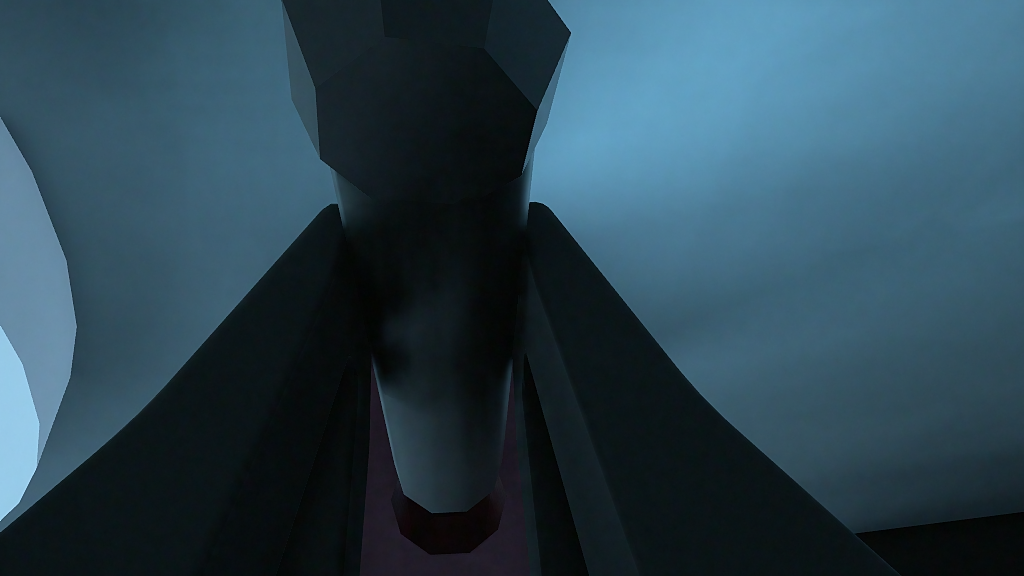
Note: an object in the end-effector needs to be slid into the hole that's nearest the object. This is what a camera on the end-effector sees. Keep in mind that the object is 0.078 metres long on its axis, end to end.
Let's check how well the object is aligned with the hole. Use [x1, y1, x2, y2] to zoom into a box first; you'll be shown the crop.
[260, 36, 800, 576]
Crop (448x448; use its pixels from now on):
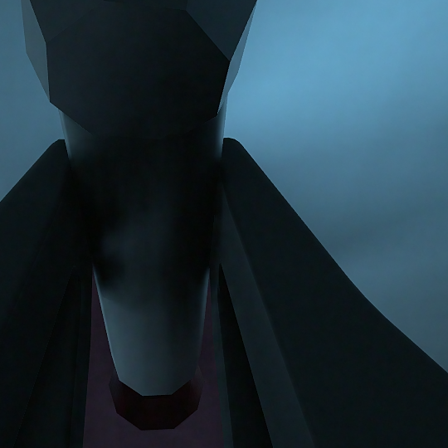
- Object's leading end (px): (156, 353)
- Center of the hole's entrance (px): (157, 382)
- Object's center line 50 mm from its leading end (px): (150, 169)
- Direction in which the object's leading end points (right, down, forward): [-0.06, 0.60, 0.80]
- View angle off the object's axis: 23 degrees
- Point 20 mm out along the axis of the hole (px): (157, 344)
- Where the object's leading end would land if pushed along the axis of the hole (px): (156, 398)
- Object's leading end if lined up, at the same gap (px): (157, 335)
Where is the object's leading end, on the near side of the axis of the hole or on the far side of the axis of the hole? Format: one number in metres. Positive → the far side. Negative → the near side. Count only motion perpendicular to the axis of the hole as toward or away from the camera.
-0.0033
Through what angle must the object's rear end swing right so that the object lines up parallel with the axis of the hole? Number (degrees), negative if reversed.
1
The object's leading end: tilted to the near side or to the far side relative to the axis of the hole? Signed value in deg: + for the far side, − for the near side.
0
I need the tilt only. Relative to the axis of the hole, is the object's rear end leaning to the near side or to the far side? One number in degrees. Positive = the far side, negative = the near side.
0
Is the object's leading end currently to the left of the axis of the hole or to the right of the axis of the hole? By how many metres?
Left, 0.0001 m
